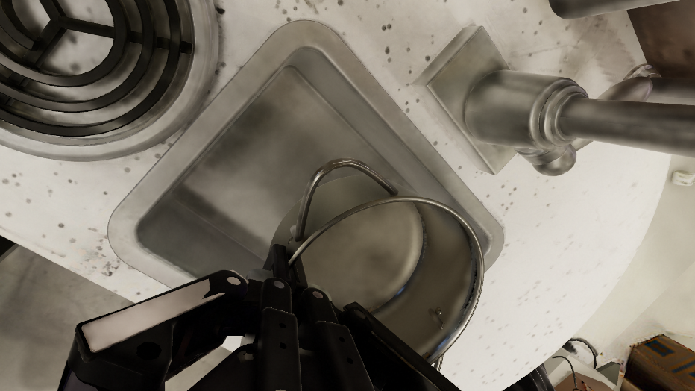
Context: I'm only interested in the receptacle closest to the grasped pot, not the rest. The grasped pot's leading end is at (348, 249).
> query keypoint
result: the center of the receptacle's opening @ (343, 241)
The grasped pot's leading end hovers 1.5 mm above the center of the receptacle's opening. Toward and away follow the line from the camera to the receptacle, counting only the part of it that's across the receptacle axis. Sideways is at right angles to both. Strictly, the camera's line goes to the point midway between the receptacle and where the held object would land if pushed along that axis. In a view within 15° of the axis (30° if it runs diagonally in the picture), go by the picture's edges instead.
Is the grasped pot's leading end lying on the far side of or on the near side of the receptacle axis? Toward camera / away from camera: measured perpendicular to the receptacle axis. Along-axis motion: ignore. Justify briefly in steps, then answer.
Leading end at (348, 249), receptacle at (343, 241)
Gap along the axis ≈ 1.5 mm
Pushed straight in, it lands at (348, 248)
Its miss has a component of 8.1 px to the far side
Scale that way ≈ 1.16 px/mm
Offset = 8.1 / 1.16 = 7.0 mm
Answer: far side

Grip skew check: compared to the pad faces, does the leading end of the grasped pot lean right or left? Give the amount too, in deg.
left, 6°

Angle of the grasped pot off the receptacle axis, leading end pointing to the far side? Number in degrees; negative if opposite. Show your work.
If it were straight, the grasped pot would be seen about 36° from end-on
It's seen about 36° from end-on
Its back end leans 36 - 36 = 0°
Answer: 0
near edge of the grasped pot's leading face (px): (312, 195)
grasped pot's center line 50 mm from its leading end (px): (377, 292)
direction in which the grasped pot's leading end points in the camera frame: [-0.28, -0.31, 0.91]
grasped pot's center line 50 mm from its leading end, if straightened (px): (376, 292)
